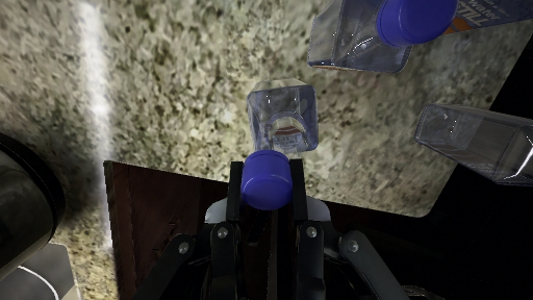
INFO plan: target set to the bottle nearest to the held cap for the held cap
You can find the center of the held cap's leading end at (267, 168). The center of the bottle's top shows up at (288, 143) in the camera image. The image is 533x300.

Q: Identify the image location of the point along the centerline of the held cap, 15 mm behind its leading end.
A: (267, 185)

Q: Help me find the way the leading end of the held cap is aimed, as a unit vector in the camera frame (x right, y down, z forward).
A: [0.00, -0.60, 0.80]

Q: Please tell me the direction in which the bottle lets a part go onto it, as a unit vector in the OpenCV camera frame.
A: [0.01, -0.37, 0.93]

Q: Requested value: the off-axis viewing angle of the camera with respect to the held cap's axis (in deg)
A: 42

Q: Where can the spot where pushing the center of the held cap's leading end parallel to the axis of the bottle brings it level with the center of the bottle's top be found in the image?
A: (267, 165)

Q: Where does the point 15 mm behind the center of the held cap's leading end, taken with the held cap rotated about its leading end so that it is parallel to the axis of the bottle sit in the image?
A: (266, 180)

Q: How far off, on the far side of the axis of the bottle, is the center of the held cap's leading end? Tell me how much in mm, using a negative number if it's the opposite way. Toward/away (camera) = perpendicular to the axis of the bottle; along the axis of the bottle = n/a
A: 15

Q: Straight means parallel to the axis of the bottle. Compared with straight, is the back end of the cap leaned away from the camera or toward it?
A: Away from the camera

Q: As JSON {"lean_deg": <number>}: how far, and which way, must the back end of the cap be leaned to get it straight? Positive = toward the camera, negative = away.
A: {"lean_deg": 16}
